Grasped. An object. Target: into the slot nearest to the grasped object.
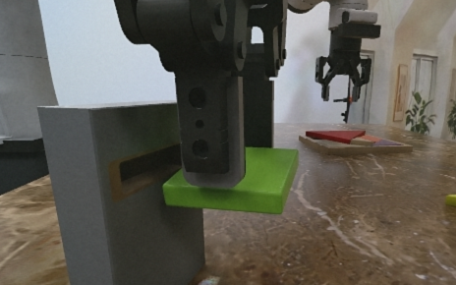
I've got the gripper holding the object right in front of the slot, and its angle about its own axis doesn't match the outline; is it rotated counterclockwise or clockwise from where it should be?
It's rotated 10° counterclockwise from where it should be.
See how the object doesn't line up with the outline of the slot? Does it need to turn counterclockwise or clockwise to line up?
clockwise
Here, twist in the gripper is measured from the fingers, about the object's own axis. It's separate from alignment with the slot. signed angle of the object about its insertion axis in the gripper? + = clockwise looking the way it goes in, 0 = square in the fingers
-10°
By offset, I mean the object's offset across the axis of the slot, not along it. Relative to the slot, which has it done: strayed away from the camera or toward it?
away
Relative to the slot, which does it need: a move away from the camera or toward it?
toward
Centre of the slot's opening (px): (158, 164)
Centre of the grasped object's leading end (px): (188, 171)
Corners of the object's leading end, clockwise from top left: (160, 185), (206, 144), (208, 161), (165, 206)
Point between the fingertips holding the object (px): (236, 156)
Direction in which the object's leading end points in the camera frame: [-0.97, -0.07, 0.22]
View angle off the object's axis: 65 degrees
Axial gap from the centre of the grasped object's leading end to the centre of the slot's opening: 7.4 mm
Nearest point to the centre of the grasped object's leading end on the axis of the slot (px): (174, 165)
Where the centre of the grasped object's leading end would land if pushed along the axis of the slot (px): (173, 170)
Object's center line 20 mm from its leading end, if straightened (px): (228, 174)
